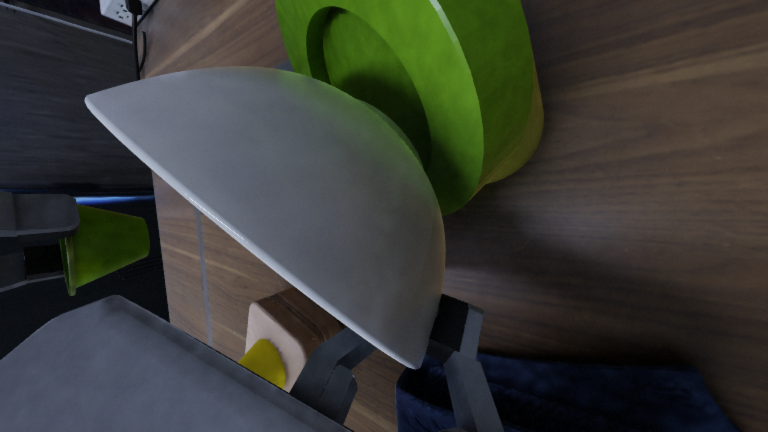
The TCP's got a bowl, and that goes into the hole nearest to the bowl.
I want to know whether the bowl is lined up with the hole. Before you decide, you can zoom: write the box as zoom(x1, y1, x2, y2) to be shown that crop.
zoom(150, 0, 500, 350)
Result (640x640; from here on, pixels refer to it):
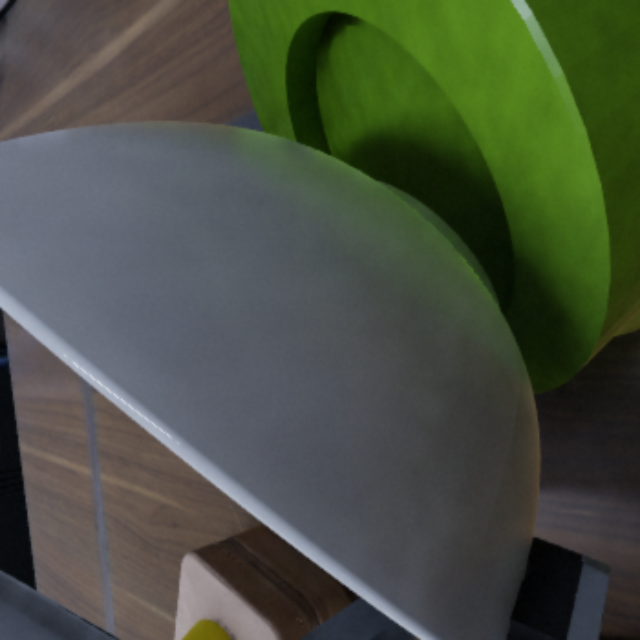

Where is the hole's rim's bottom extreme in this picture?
x=476, y=336

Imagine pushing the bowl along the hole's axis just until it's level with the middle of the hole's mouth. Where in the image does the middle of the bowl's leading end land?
x=424, y=267

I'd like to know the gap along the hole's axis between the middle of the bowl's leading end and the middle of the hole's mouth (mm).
4.6

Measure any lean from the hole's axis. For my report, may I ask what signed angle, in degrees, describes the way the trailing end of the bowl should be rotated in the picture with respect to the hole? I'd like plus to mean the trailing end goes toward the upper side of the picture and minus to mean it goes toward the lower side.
+8°

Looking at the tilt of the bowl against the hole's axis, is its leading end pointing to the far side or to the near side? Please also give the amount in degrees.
3° to the far side

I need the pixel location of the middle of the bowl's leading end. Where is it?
x=412, y=276

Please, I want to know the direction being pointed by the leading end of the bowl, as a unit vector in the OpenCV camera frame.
[0.61, -0.73, 0.30]

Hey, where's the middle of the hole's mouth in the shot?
x=391, y=208

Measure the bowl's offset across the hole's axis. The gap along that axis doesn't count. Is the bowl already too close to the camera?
No

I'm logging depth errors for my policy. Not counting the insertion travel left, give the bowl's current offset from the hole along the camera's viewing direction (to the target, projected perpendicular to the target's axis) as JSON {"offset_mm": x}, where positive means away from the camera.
{"offset_mm": 3.0}
